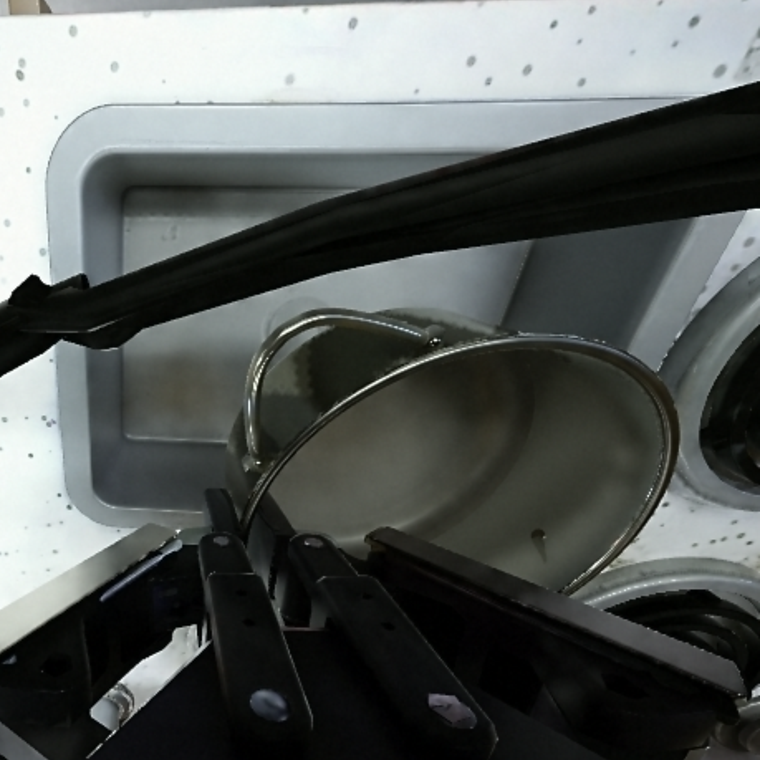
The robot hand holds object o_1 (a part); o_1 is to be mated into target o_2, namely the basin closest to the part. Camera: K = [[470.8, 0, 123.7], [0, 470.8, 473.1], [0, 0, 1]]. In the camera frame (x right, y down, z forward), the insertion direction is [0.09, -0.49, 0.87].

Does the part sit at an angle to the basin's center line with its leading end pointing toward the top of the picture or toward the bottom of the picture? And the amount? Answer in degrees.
Up, 4°
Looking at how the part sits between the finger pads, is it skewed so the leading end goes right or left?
Left
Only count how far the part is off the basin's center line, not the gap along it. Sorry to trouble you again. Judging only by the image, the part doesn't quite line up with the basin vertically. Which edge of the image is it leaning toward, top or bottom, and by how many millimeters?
Bottom, 26 mm
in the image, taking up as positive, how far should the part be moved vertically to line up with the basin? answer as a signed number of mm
+26 mm
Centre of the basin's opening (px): (339, 368)
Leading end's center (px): (357, 441)
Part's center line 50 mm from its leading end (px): (420, 513)
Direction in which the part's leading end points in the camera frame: [-0.02, -0.55, 0.83]
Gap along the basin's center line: 19 mm
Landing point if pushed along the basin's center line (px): (343, 423)
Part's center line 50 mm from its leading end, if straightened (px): (407, 504)
